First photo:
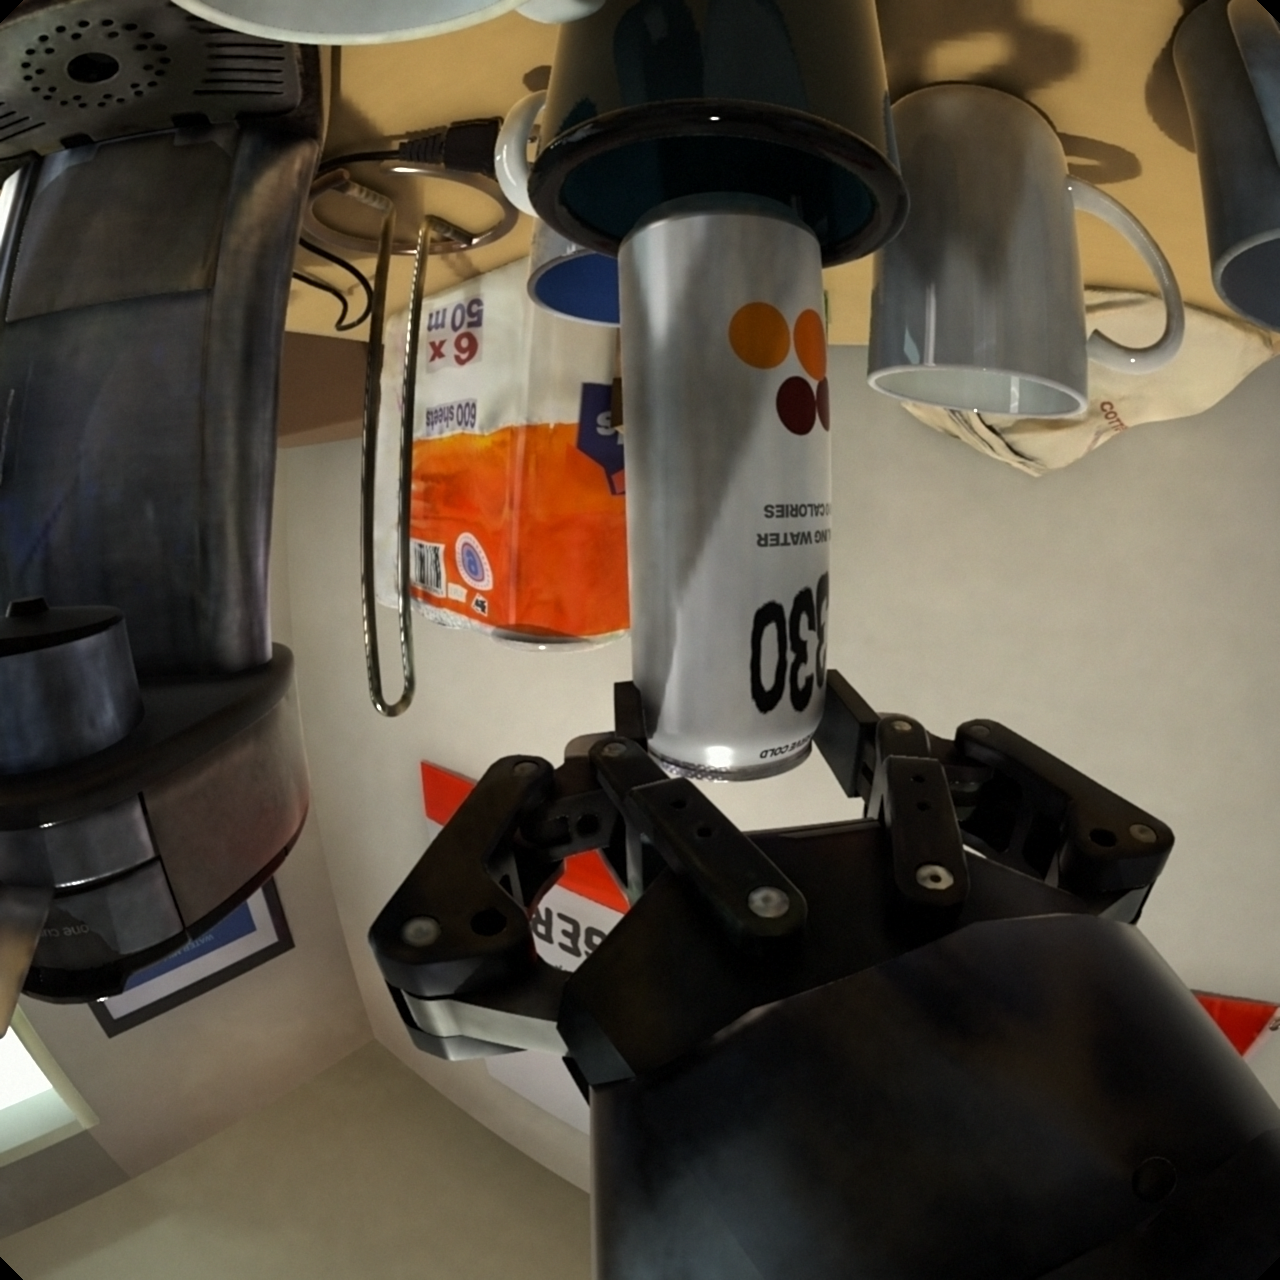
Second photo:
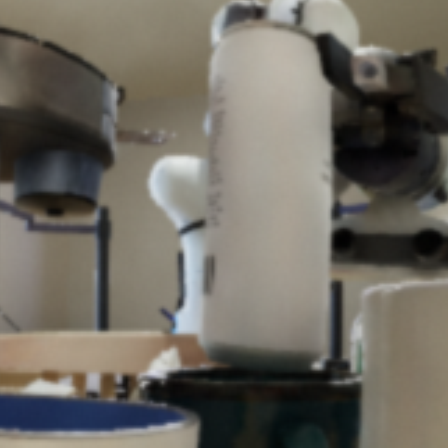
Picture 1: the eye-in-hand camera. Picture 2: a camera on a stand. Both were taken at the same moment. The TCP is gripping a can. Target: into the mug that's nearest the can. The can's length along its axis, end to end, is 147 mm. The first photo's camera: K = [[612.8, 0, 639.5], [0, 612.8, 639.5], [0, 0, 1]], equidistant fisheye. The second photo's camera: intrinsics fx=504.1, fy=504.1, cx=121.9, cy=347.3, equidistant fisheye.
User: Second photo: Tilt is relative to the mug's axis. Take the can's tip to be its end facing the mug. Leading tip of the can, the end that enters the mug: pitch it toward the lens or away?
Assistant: Toward the lens
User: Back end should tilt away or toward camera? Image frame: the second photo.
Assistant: away
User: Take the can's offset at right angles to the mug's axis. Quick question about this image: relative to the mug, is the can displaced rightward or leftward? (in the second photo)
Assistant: It's displaced rightward.
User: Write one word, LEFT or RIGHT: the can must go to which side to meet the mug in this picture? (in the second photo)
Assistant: LEFT
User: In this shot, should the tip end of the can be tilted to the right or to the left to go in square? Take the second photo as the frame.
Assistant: It should be tilted to the right.
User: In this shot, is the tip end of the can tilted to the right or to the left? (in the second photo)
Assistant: It's tilted to the left.
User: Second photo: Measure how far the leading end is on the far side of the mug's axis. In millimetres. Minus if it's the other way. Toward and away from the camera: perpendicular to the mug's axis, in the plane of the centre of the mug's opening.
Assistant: 0
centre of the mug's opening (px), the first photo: (715, 213)
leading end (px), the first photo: (717, 227)
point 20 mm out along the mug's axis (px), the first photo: (713, 276)
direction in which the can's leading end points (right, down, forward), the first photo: [-0.05, -0.97, -0.23]
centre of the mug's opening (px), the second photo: (257, 374)
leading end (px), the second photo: (259, 364)
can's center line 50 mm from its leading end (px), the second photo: (269, 248)
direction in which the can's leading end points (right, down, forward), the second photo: [-0.08, 0.99, 0.10]
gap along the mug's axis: 5 mm
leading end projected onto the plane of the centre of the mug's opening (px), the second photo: (258, 374)
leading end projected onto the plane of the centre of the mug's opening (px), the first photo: (717, 213)
